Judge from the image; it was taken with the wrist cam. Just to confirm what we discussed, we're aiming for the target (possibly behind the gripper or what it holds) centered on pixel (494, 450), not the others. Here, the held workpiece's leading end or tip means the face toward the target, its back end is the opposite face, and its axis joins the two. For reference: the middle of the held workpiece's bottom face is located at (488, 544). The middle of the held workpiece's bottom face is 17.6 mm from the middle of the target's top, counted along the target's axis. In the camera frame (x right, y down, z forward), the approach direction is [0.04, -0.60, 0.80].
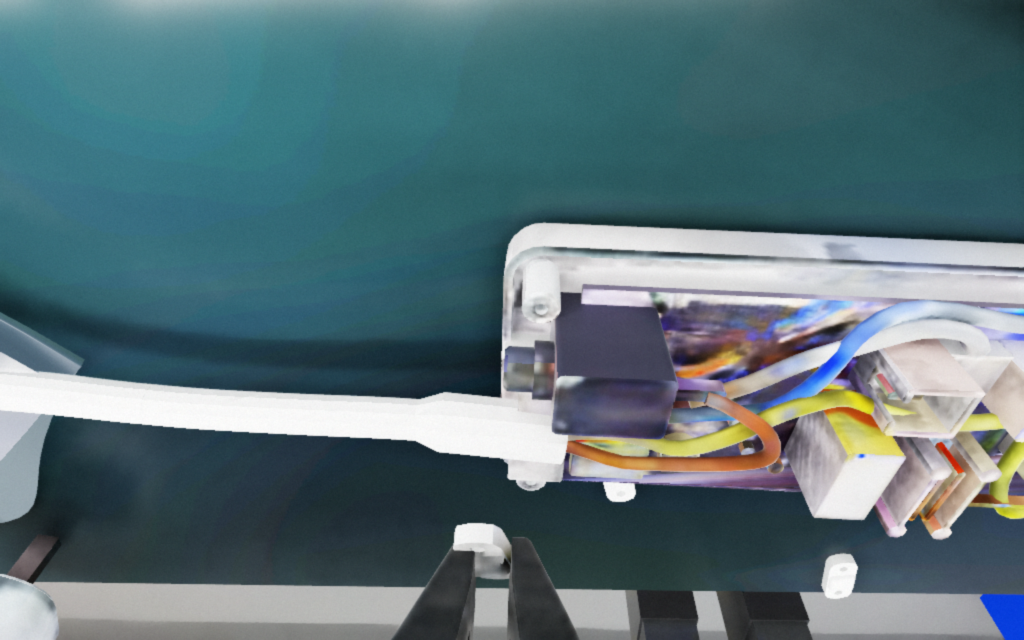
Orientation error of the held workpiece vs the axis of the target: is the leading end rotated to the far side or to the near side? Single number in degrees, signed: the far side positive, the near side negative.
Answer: -14
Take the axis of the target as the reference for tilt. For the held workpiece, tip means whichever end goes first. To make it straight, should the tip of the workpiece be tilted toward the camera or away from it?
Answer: The tip should be tilted 14° away from the camera.
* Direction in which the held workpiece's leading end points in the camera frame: [0.03, -0.78, 0.62]
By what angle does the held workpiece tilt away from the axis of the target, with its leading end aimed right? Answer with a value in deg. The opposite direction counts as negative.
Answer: -1
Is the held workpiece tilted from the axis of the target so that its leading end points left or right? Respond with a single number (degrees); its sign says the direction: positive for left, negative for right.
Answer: 1
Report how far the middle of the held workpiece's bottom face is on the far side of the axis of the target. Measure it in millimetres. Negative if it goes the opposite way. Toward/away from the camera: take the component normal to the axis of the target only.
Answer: 4
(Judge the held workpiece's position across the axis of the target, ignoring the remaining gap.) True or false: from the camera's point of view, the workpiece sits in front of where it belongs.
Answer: False
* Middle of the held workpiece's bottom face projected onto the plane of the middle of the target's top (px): (494, 462)
